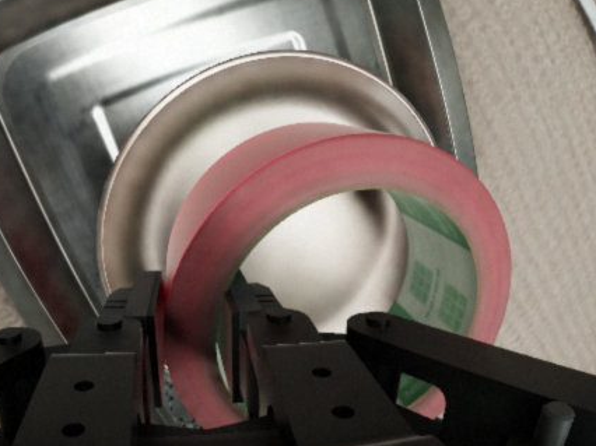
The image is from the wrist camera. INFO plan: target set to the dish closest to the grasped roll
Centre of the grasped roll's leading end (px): (313, 270)
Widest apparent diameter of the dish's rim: 354 px
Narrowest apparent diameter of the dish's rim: 318 px
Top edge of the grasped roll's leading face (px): (318, 121)
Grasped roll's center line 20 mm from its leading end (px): (332, 294)
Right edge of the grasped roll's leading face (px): (437, 259)
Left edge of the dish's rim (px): (104, 262)
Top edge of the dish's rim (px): (297, 57)
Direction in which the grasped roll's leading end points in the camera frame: [-0.16, -0.30, 0.94]
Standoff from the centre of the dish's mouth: 10.6 mm
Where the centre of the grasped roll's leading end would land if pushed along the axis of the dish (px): (303, 258)
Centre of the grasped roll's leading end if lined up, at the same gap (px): (302, 258)
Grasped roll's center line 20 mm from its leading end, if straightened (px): (335, 295)

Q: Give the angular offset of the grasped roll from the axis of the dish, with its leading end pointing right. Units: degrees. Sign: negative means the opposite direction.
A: 4

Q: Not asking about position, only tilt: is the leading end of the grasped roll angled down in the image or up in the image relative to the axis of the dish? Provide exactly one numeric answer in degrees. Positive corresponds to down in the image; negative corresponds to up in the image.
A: 2

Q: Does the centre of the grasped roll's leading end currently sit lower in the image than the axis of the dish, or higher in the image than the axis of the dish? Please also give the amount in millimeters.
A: 4.9 mm lower
